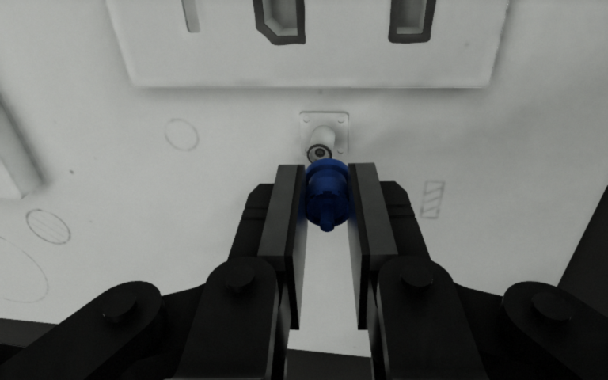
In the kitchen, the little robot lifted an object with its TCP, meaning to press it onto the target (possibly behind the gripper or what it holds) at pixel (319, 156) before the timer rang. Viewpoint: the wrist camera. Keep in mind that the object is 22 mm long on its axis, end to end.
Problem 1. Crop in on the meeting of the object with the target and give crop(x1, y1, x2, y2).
crop(270, 120, 390, 240)
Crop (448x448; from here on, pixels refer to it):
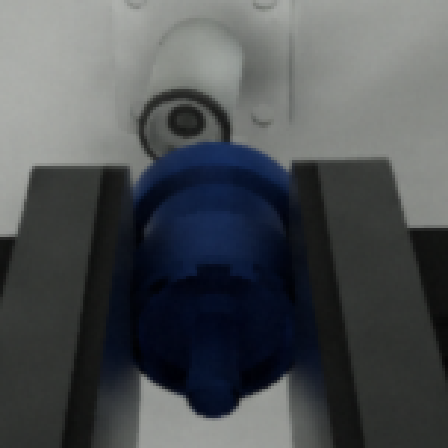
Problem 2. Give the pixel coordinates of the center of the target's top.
x=183, y=133
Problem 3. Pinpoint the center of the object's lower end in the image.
x=214, y=215
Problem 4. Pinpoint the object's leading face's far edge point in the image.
x=199, y=286
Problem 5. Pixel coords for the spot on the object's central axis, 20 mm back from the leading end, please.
x=216, y=379
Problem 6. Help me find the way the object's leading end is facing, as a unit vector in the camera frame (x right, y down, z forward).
[0.05, -0.59, 0.81]
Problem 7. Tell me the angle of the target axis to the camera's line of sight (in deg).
30°
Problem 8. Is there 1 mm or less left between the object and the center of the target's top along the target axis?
no
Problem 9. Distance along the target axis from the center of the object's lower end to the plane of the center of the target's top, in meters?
0.0129 m
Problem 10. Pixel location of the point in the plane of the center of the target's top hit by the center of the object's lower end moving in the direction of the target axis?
x=228, y=137
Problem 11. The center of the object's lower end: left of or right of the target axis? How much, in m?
right, 0.0040 m
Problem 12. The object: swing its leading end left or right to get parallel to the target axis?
right
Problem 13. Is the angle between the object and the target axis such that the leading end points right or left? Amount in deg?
left, 6°
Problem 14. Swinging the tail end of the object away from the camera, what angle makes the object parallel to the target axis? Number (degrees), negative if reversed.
-1
